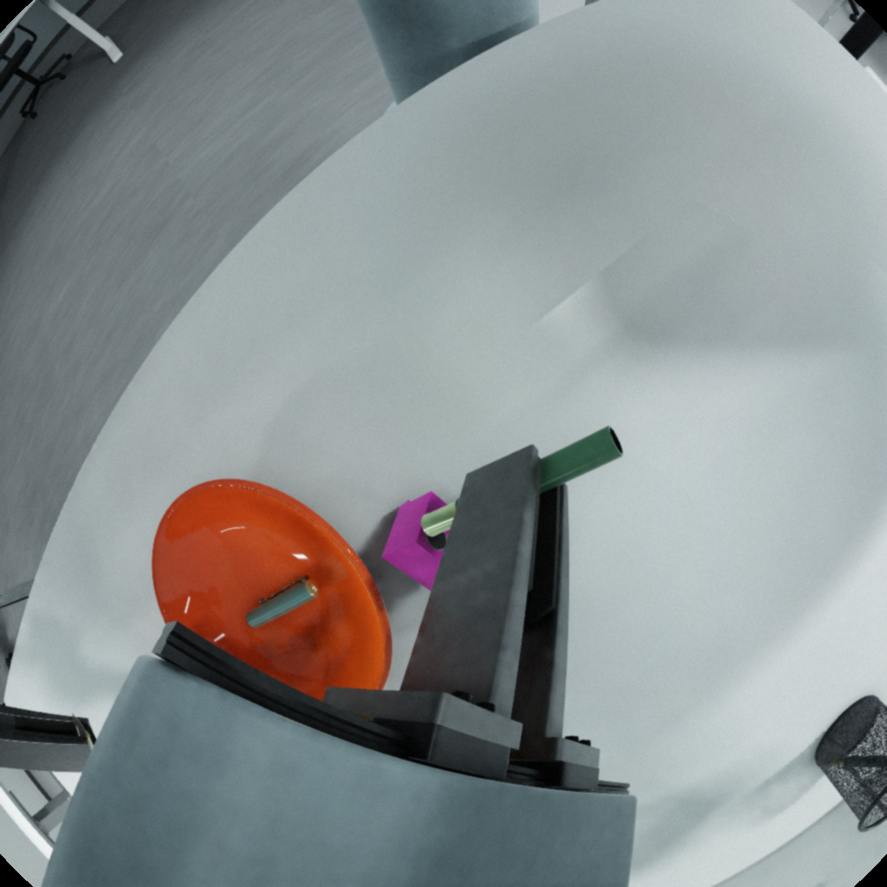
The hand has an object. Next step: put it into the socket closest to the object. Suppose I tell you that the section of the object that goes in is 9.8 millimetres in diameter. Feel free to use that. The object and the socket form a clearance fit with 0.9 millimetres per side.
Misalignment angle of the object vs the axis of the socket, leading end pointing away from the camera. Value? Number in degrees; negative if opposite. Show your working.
If it were straight, the object would be seen about 48° from end-on
It's seen about 52° from end-on
Its back end leans 52 - 48 = 4° away from the camera, so its leading end points toward the camera
Answer: -4
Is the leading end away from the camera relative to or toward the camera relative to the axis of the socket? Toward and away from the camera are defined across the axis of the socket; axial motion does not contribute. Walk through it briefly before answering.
Leading end at (428, 525), socket at (436, 536)
Gap along the axis ≈ 5.4 mm
Pushed straight in, it lands at (419, 529)
Its miss has a component of 13.0 px toward the camera
Scale that way ≈ 1.54 px/mm
Offset = 13.0 / 1.54 = 8.4 mm
Answer: Toward
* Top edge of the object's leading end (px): (423, 515)
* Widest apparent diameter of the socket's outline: 26 px
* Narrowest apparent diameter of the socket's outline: 17 px
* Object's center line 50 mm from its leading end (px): (530, 481)
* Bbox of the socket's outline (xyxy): [427, 524, 446, 549]
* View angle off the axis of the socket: 49°
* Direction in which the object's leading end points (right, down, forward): [-0.75, 0.42, 0.51]
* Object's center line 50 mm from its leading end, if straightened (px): (526, 481)
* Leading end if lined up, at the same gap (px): (445, 533)
